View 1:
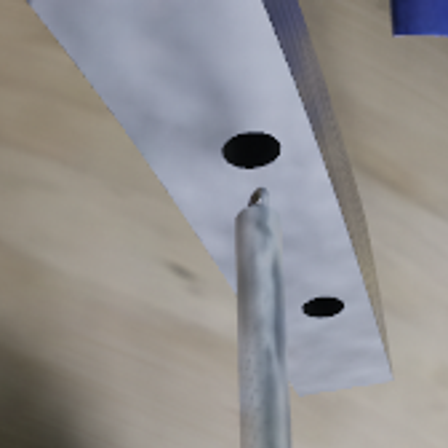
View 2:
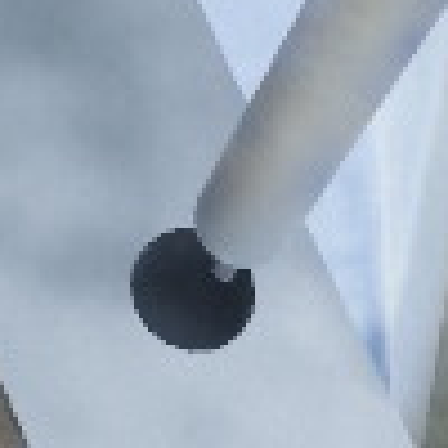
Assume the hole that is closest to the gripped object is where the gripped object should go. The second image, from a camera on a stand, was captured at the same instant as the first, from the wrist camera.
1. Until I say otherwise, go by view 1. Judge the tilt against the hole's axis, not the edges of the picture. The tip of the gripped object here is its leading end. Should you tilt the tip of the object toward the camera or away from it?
toward
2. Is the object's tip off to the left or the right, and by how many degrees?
The right, 3°
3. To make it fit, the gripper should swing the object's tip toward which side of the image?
Left
